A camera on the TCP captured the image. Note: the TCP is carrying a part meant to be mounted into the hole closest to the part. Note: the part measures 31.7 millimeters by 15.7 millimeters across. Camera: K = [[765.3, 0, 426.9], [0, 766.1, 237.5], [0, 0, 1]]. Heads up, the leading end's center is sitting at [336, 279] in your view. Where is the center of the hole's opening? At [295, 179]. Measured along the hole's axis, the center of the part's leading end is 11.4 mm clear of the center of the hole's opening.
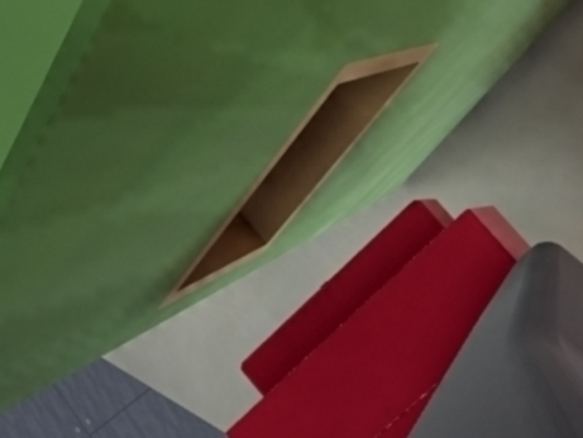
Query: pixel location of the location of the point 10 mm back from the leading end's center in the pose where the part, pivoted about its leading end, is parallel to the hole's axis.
[403, 354]
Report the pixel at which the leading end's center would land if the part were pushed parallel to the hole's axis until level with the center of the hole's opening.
[262, 196]
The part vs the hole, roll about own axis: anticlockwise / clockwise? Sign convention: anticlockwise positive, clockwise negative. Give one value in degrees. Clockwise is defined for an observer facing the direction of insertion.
-20
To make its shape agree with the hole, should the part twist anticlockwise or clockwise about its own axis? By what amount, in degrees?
20° anticlockwise
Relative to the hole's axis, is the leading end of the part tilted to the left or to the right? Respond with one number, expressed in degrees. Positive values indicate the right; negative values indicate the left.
1
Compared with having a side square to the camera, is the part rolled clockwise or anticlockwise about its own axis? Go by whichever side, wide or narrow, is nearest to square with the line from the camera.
Anticlockwise
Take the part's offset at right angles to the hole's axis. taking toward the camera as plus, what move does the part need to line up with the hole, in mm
-3.9 mm
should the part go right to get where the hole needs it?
yes
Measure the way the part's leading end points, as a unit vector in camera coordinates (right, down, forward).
[-0.66, -0.74, 0.10]
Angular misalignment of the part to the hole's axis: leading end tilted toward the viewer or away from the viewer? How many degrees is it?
2° away
